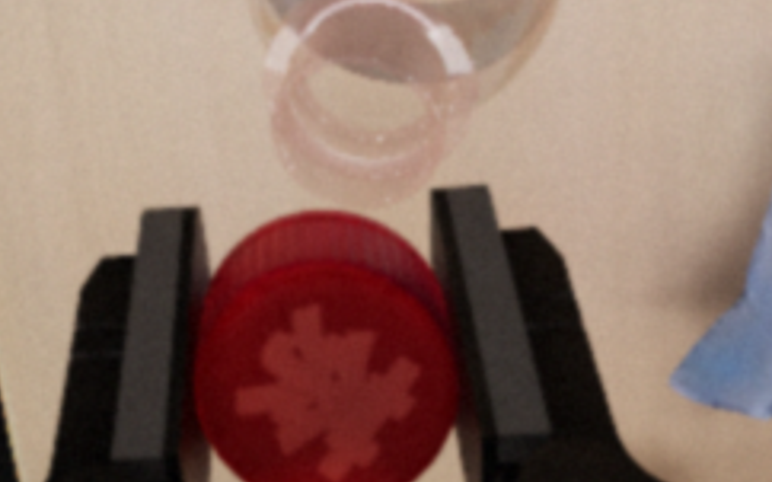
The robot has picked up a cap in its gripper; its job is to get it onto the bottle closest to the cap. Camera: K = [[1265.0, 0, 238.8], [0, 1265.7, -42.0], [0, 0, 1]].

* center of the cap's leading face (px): (324, 327)
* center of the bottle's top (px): (356, 134)
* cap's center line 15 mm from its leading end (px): (327, 385)
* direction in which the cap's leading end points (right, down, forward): [0.05, -0.13, 0.99]
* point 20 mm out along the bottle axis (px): (337, 208)
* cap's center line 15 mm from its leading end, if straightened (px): (304, 413)
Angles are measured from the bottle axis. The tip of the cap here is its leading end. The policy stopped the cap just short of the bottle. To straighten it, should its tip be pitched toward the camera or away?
Its tip should be pitched toward the camera.
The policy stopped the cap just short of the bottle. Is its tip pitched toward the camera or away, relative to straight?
Its tip is pitched away from the camera.
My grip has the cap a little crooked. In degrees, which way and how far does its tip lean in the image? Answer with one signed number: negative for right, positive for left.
6°
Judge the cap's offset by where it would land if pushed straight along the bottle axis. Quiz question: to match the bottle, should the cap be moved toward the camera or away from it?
Toward it
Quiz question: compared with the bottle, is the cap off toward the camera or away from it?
Away from it
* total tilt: 16°
